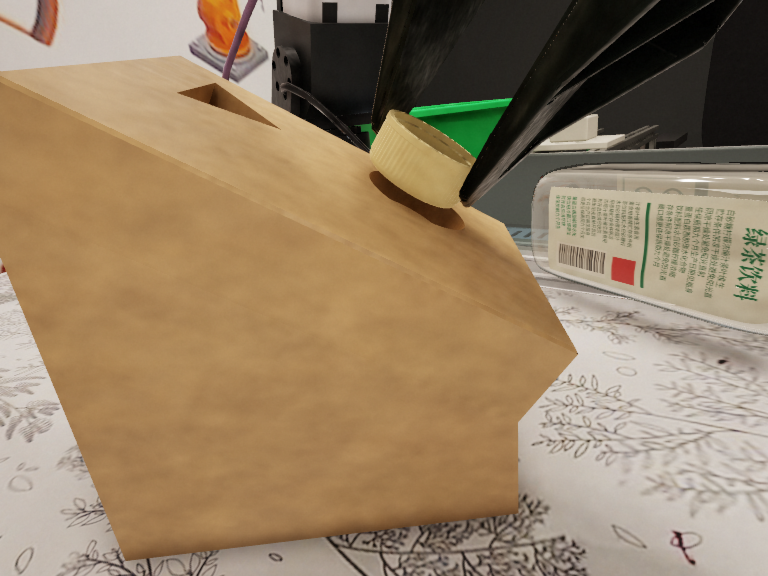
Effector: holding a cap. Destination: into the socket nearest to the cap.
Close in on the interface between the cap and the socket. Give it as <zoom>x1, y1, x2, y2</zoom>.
<zoom>300, 110, 510, 320</zoom>
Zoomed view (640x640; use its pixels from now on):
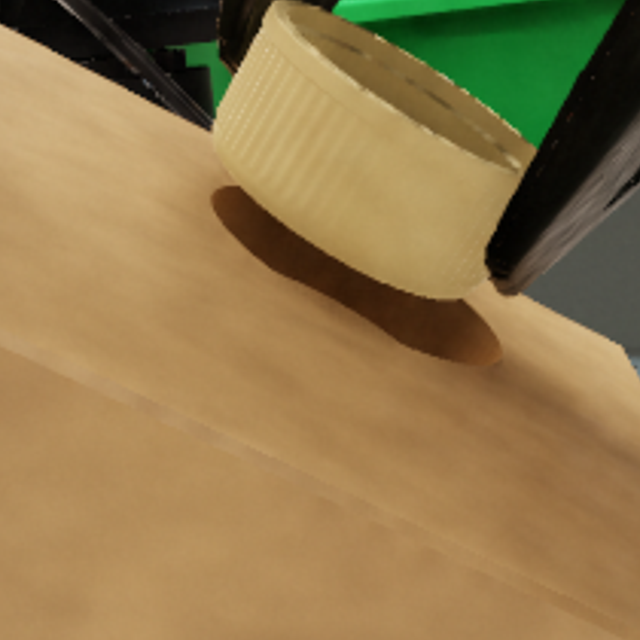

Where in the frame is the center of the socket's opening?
(359, 272)

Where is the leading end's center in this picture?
(341, 214)

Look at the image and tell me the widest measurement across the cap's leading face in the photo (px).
309 px

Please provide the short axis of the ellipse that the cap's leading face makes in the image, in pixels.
81 px

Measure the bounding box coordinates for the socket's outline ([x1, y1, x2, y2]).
[211, 185, 501, 365]

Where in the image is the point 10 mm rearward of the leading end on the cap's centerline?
(397, 122)

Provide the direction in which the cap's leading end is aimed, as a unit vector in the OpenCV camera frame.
[-0.49, 0.74, 0.46]

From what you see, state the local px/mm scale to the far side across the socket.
2.6

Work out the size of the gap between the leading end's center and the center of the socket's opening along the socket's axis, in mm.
4.0 mm

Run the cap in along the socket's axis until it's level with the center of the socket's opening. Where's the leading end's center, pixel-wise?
(321, 250)

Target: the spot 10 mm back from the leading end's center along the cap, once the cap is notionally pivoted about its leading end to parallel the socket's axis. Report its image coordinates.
(393, 119)

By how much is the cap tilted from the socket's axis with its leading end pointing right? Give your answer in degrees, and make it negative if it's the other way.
-2.8

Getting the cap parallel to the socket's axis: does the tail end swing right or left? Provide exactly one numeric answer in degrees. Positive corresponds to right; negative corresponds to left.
-2.8

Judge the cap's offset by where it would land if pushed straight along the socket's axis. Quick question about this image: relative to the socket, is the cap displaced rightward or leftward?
It's displaced leftward.

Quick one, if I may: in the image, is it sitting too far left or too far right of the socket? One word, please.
left

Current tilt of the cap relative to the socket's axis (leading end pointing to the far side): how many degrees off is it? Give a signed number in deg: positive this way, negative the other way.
2.2

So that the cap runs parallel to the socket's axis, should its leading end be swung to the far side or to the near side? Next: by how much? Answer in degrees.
Near side, 2.2 deg
